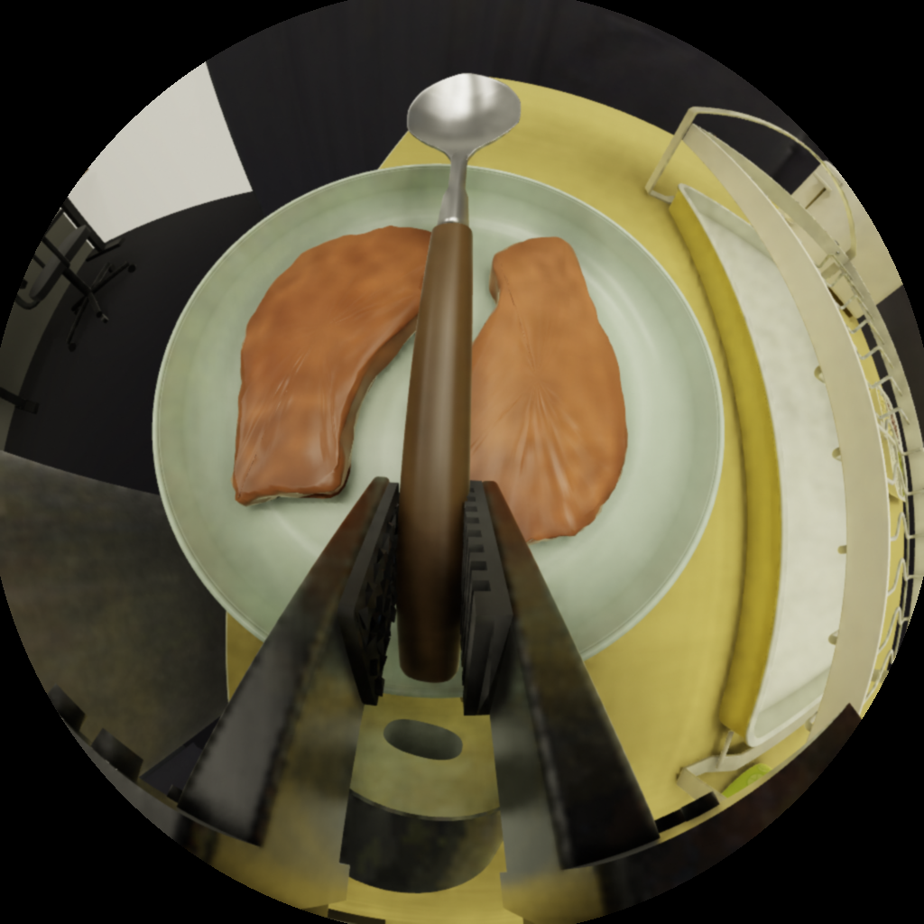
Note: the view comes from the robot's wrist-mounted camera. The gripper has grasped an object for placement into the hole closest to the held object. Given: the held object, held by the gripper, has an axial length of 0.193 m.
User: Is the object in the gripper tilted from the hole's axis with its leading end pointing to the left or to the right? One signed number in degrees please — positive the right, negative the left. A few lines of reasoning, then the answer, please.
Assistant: Leading end at (429, 675)
50 mm back along its center line: (436, 449)
If it were straight, that would be at (479, 462)
The difference has a component of 40.3 px to the left
At about 4.78 px/mm, that's 40.3 / 4.78 = 8.4 mm
Its back end leans asin(8.4 / 50) = 10° that way, so its leading end points to the right
Final answer: 10

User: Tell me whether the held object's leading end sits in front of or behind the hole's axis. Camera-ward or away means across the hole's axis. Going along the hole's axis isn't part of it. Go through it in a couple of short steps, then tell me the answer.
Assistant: Leading end at (429, 675), hole at (423, 738)
Gap along the axis ≈ 16.6 mm
Pushed straight in, it lands at (414, 731)
Its miss has a component of 5.0 px away from the viewer
Scale that way ≈ 2.17 px/mm
Offset = 5.0 / 2.17 = 2.3 mm
Final answer: Behind

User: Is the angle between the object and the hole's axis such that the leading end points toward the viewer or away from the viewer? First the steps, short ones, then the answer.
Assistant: If it were straight, the object would be seen about 66° from end-on
It's seen about 53° from end-on
Its back end leans 66 - 53 = 13° toward the viewer, so its leading end points away from the viewer
Final answer: Away

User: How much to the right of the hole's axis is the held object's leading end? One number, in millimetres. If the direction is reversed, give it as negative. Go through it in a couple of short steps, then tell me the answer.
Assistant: Leading end at (429, 675), hole at (423, 738)
Gap along the axis ≈ 16.6 mm
Pushed straight in, it lands at (414, 731)
Its miss has a component of 10.1 px to the left
Scale that way ≈ 4.32 px/mm
Offset = 10.1 / 4.32 = 2.3 mm
Final answer: -2.3

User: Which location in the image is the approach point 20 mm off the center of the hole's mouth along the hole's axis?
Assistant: (441, 668)

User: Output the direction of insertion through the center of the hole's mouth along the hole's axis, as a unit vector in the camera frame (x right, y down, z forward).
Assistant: [-0.22, 0.95, -0.24]

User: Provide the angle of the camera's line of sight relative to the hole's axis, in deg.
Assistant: 55

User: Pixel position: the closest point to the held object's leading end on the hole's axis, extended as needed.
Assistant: (438, 681)

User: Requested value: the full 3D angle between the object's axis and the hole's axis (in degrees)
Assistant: 16
